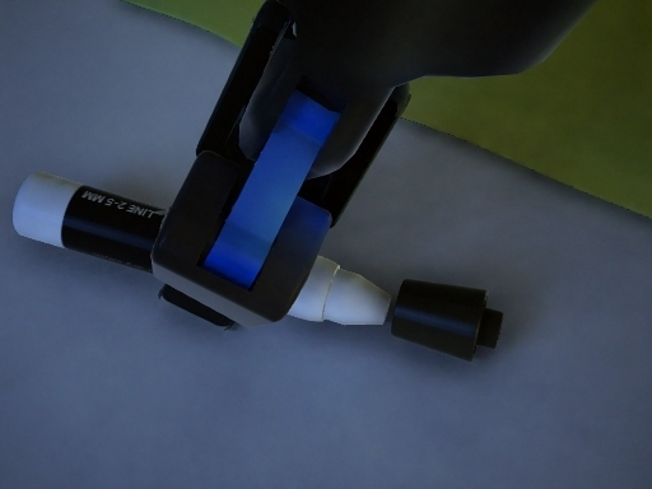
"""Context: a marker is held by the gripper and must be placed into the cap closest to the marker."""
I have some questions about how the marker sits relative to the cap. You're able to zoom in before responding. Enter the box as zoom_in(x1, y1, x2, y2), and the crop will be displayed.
zoom_in(310, 250, 460, 400)
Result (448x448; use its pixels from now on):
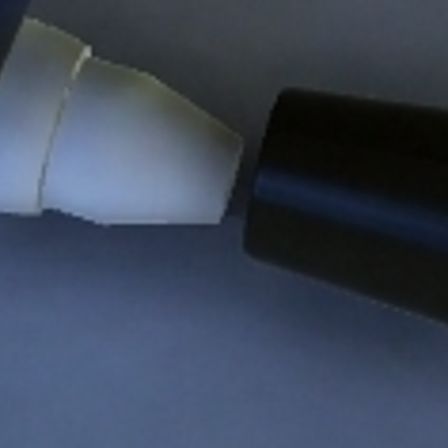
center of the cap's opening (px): (265, 171)
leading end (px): (231, 180)
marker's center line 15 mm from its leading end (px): (75, 133)
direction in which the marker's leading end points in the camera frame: [0.95, 0.28, -0.14]
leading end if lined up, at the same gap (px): (232, 163)
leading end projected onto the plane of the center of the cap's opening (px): (264, 188)
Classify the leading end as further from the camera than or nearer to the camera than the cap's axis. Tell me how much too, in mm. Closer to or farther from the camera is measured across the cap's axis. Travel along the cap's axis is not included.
Can't tell exactly from this view: somewhere between 6.0 mm nearer and 7.0 mm further. A closer look or another angle would help.
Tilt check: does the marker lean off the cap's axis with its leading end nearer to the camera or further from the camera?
further
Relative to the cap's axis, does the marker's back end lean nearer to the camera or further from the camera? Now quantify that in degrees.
nearer, 3 degrees
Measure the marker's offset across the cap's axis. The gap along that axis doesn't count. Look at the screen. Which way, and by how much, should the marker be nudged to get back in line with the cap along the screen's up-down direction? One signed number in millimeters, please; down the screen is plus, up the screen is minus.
-1.5 mm
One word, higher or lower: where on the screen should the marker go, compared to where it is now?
higher
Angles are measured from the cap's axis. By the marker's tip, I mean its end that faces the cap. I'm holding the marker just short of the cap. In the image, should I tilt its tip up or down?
Up
